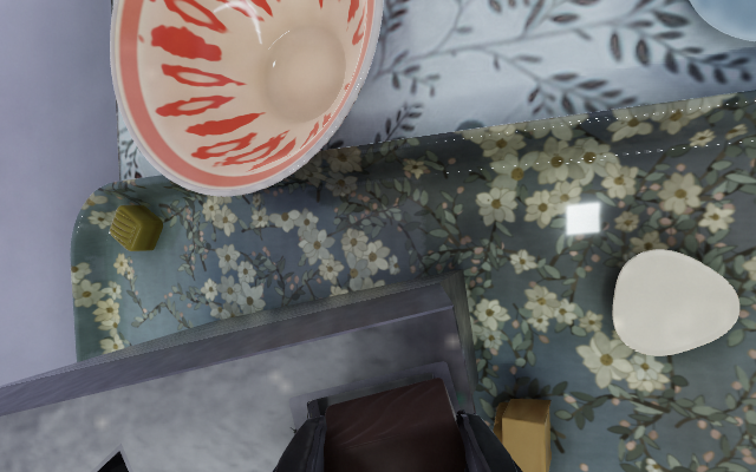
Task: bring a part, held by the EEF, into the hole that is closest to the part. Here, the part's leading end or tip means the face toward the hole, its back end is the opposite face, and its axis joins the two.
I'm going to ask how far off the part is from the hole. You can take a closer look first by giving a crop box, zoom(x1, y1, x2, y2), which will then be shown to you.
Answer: zoom(240, 152, 560, 472)
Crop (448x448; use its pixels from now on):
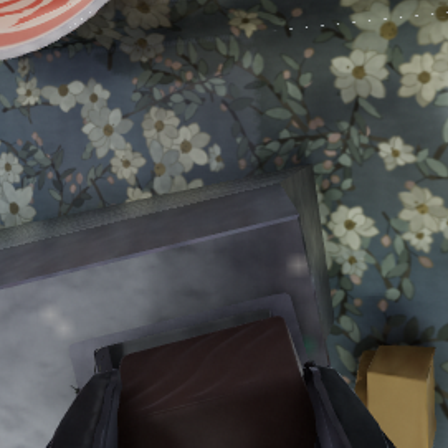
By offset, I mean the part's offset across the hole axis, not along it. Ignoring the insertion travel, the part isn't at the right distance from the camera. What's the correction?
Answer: Move it farther from the camera.
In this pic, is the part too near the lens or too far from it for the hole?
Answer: Too near
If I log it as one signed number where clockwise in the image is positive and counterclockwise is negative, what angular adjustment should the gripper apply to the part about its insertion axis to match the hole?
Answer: 3°
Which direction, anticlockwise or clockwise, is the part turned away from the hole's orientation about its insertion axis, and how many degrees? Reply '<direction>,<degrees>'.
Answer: anticlockwise,3
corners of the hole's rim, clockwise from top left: [87, 350], [274, 305], [293, 389], [113, 432]
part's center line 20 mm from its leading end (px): [213, 437]
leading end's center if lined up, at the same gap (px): [192, 380]
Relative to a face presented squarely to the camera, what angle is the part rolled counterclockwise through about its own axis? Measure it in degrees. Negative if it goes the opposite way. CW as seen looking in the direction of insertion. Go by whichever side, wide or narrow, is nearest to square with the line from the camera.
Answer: 14
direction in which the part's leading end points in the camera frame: [0.02, -0.14, 0.99]
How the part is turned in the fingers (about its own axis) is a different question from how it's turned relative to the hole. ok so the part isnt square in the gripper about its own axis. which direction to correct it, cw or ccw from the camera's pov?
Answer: cw
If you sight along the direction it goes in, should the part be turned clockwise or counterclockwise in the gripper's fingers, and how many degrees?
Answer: Clockwise, 14 degrees
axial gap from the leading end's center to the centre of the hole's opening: 3 mm
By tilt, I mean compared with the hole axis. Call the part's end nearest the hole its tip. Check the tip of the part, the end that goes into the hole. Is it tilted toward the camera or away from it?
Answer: Away from it
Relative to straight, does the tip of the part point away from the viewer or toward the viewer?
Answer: away
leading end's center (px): [211, 364]
